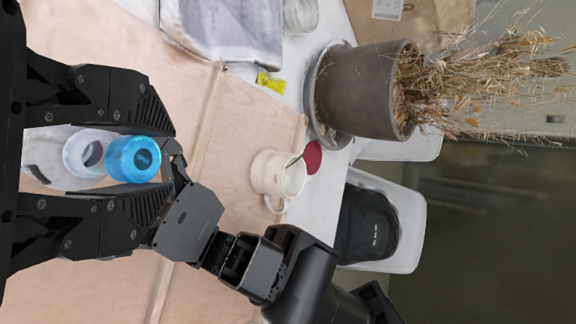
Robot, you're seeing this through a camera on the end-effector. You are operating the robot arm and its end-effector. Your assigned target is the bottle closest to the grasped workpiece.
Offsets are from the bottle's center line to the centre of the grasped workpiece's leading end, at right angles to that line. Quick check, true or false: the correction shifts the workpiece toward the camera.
True
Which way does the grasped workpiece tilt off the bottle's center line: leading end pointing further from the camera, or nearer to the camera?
nearer
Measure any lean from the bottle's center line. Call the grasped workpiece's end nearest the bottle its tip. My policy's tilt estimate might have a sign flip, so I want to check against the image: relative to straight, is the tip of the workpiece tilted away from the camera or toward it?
The tip is tilted toward the camera.
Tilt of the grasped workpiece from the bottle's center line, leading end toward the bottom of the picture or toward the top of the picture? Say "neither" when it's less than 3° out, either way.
down
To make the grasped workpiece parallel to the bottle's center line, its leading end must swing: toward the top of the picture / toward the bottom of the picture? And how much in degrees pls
9° up
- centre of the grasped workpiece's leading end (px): (126, 158)
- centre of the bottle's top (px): (100, 156)
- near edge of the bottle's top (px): (80, 150)
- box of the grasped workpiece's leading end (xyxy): [104, 135, 146, 182]
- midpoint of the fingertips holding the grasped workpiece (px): (154, 159)
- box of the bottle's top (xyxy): [79, 137, 120, 175]
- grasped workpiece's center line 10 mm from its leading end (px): (136, 159)
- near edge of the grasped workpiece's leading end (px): (105, 151)
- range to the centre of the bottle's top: 22.5 cm
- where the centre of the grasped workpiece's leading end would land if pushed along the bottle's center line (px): (121, 157)
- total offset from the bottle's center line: 13 mm
